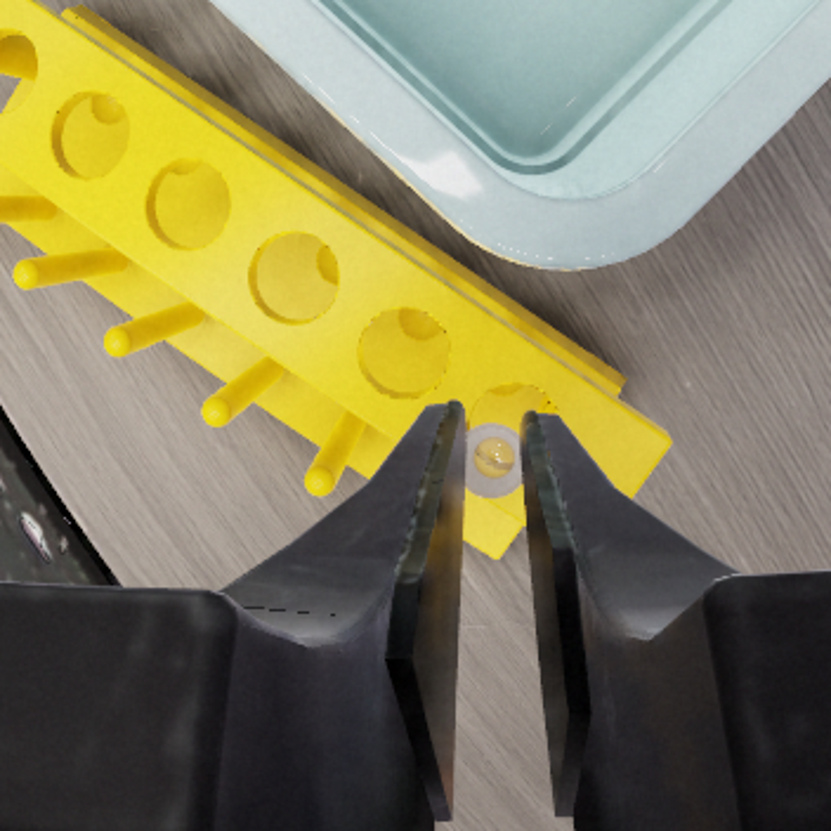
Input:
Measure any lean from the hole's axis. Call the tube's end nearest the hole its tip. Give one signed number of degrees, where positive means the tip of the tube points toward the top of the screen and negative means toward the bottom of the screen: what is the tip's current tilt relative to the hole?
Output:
-15
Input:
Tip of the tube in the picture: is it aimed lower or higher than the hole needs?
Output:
lower
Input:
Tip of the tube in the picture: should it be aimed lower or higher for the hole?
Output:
higher
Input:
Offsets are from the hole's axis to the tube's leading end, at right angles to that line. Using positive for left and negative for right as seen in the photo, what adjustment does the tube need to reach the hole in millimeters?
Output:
-5.0 mm
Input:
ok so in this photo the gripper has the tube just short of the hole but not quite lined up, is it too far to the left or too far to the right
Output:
too far to the left
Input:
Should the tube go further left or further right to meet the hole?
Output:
right
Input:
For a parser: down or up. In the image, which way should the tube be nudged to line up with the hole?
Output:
up
